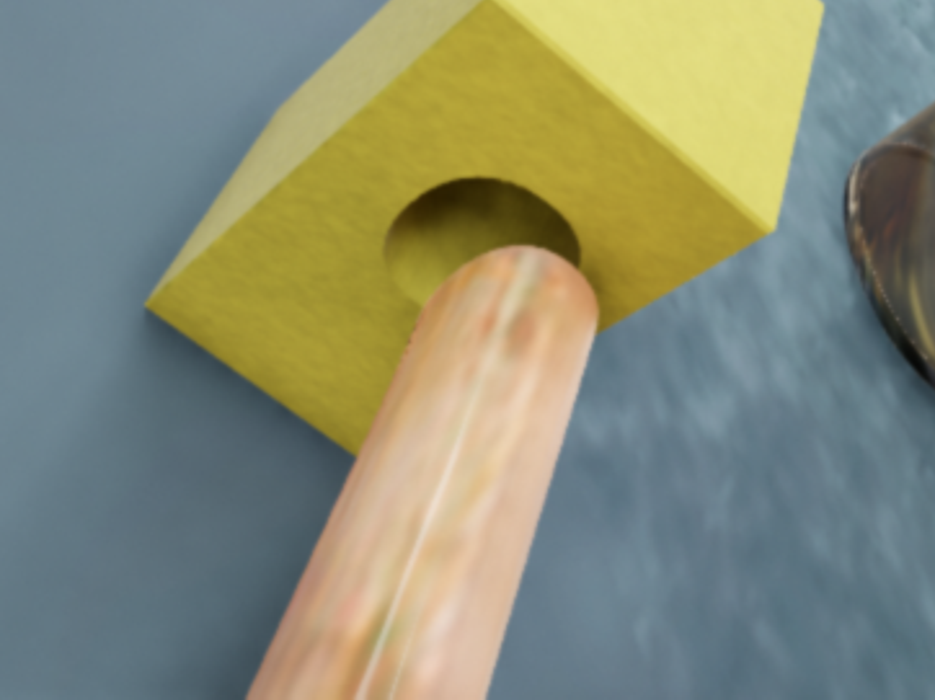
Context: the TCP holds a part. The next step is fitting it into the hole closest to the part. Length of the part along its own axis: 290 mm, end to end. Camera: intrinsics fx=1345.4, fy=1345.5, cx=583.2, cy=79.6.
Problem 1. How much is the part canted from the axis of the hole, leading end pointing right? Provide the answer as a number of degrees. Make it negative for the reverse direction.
-0.9
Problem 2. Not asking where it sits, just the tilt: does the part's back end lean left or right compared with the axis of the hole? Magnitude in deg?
right, 0.9°
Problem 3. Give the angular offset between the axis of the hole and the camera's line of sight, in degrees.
50.0°
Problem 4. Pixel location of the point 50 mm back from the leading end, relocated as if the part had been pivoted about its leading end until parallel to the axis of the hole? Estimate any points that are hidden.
(373, 650)
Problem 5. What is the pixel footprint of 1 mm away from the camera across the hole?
4.7
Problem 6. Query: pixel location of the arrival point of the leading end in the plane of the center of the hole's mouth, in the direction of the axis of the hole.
(517, 295)
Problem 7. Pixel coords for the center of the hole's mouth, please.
(479, 255)
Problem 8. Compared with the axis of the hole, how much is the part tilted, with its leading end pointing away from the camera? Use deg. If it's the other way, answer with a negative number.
12.5
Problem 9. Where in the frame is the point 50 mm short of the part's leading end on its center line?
(403, 601)
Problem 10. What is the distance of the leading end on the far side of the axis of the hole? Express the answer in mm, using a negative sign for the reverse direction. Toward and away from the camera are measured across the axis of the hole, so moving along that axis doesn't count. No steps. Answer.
4.6
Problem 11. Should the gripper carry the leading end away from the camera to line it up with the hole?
no
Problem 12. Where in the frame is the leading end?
(508, 317)
